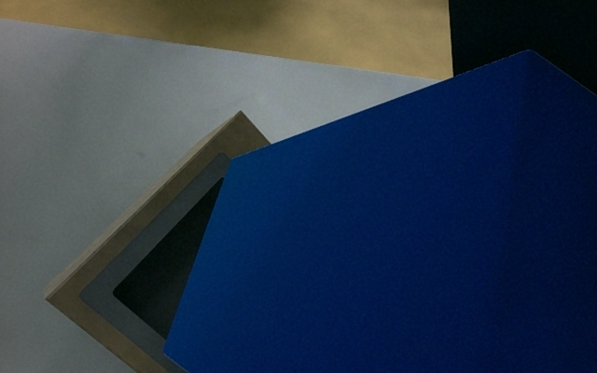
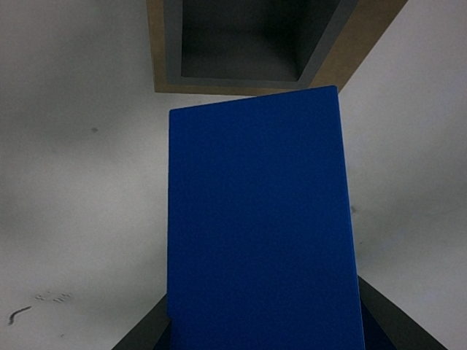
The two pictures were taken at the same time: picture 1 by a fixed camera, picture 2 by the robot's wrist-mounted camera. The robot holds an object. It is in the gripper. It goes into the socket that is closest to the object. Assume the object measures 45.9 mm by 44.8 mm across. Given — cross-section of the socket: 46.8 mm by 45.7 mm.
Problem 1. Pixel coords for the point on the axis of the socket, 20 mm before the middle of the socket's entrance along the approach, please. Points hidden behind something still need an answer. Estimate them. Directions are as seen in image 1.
[256, 286]
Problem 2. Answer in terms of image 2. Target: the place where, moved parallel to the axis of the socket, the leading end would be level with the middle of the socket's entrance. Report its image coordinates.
[259, 41]
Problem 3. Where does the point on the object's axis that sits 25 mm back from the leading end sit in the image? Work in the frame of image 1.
[350, 288]
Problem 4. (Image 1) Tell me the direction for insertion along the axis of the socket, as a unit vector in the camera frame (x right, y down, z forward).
[-0.51, 0.14, 0.85]
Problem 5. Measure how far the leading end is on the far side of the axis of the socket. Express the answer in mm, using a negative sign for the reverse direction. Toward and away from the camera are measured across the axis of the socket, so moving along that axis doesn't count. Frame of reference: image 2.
0.5
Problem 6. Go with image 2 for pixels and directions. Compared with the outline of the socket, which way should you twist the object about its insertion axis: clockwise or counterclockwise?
Twist it clockwise.
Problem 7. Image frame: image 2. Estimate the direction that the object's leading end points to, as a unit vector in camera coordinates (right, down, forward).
[-0.03, -0.96, 0.26]
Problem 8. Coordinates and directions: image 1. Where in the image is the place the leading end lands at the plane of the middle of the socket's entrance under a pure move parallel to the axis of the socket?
[233, 275]
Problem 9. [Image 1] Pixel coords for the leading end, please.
[283, 279]
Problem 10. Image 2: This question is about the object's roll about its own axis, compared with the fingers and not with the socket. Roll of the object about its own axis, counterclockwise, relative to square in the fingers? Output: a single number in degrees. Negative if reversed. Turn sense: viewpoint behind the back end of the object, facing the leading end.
10
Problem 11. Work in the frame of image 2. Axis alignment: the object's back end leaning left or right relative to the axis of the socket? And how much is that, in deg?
1 deg left
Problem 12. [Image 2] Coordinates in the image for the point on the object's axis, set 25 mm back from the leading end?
[269, 207]
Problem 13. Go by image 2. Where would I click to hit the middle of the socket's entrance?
[250, 41]
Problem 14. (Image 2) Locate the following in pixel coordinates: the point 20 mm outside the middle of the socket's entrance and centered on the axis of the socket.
[254, 94]
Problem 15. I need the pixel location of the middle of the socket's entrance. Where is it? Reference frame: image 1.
[227, 282]
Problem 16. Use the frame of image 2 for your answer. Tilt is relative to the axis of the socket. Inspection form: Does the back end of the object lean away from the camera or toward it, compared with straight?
The back end leans 3° away from the camera.
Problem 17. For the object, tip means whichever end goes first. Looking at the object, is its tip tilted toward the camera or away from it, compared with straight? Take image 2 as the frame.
toward
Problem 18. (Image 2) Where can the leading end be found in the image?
[265, 128]
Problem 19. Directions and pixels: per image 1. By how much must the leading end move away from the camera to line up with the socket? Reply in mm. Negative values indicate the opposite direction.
-1.5
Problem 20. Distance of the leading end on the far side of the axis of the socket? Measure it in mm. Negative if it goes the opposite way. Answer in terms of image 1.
1.5
